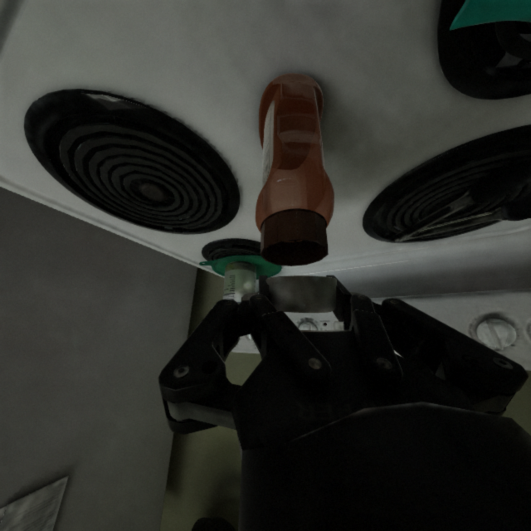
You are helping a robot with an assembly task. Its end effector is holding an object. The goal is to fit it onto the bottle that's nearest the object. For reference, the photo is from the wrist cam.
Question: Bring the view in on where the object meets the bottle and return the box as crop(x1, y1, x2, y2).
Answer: crop(220, 190, 350, 320)
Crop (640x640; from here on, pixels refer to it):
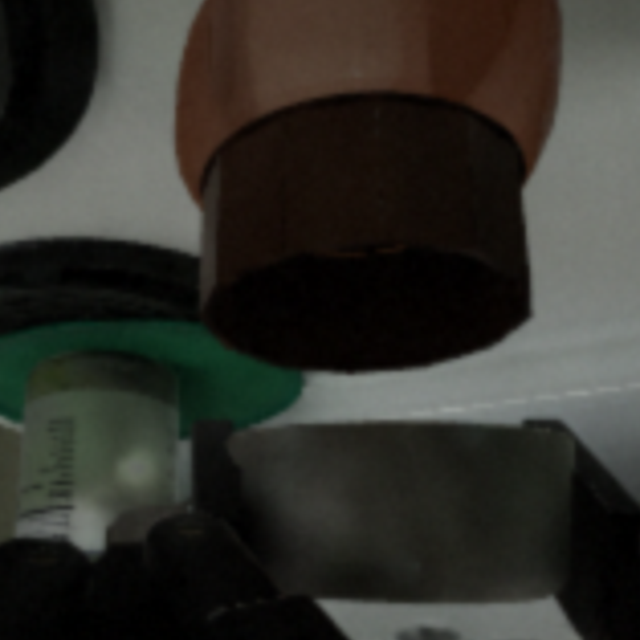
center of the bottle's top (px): [364, 318]
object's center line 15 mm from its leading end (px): [396, 534]
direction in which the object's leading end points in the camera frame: [0.02, -0.99, 0.17]
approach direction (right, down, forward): [0.02, -0.94, 0.35]
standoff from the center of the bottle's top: 12 mm
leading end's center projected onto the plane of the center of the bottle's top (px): [391, 369]
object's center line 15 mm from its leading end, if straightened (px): [398, 533]
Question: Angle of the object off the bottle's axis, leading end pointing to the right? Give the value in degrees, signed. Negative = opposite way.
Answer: +1
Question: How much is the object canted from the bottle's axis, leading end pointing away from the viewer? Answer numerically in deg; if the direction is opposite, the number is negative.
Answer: -10
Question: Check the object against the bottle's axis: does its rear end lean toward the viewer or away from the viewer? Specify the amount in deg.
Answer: 10 degrees away
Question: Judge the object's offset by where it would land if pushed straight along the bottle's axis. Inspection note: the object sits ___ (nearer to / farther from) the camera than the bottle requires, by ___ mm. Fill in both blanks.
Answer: Farther from, 22 mm
